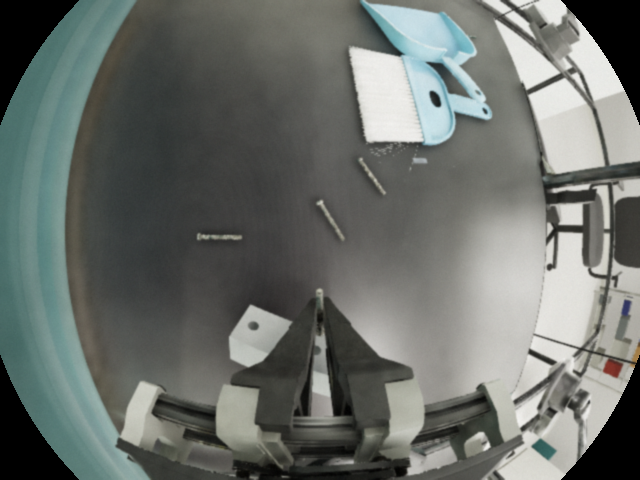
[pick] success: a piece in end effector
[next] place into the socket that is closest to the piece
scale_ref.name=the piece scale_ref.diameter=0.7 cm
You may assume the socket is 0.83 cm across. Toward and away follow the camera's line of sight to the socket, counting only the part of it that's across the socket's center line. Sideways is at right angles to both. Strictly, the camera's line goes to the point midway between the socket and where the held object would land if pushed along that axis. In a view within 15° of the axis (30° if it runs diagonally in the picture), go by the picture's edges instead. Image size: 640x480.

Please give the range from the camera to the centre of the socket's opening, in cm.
17.3 cm
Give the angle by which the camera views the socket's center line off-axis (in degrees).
34 degrees
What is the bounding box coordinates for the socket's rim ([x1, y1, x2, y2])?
[310, 345, 321, 355]
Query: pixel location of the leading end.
[320, 333]
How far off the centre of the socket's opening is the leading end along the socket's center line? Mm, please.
15.3 mm
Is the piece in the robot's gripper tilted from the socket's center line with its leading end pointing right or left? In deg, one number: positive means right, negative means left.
+14
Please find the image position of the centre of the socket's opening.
[315, 350]
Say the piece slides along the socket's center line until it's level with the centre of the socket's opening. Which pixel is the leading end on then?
[314, 345]
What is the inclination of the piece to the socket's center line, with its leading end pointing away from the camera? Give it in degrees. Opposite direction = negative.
+7
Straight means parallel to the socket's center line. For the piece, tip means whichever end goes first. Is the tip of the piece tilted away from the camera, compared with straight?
Yes
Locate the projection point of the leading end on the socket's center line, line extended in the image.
[321, 338]
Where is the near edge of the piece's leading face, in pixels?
[318, 337]
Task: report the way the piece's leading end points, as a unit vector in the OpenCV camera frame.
[0.01, 0.84, 0.55]
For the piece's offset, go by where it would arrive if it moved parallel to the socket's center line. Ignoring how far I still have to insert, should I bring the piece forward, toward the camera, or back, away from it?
I should bring it forward.
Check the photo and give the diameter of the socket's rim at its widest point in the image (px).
12 px
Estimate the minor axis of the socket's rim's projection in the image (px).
9 px
